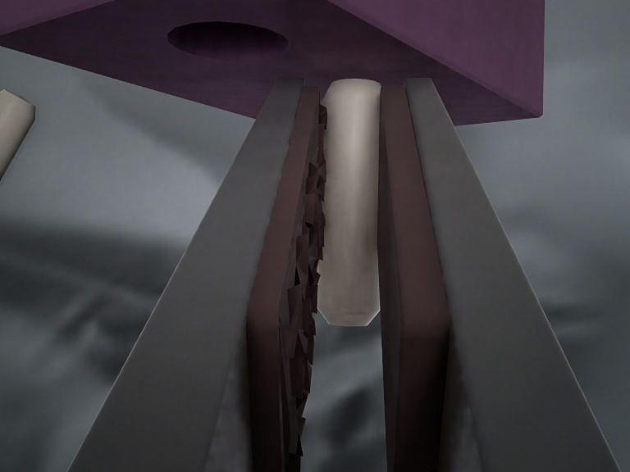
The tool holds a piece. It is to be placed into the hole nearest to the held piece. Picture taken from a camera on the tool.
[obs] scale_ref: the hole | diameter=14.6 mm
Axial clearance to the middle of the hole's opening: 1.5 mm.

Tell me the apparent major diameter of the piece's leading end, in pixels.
58 px
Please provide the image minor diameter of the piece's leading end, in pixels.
14 px
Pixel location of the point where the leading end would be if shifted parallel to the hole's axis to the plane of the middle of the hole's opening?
(356, 70)
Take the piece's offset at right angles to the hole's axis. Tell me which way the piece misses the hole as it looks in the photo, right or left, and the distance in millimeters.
Right, 16.3 millimeters
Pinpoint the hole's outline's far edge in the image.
(233, 60)
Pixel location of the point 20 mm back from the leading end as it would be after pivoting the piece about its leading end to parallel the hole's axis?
(351, 229)
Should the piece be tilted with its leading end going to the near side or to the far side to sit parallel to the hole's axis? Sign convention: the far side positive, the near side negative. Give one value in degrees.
+1
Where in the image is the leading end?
(355, 81)
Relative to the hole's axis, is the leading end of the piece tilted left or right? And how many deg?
0°
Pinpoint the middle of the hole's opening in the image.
(229, 42)
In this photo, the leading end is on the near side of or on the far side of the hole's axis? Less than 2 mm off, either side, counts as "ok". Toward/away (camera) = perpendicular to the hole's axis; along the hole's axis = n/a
Far side
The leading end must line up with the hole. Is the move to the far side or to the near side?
Near side
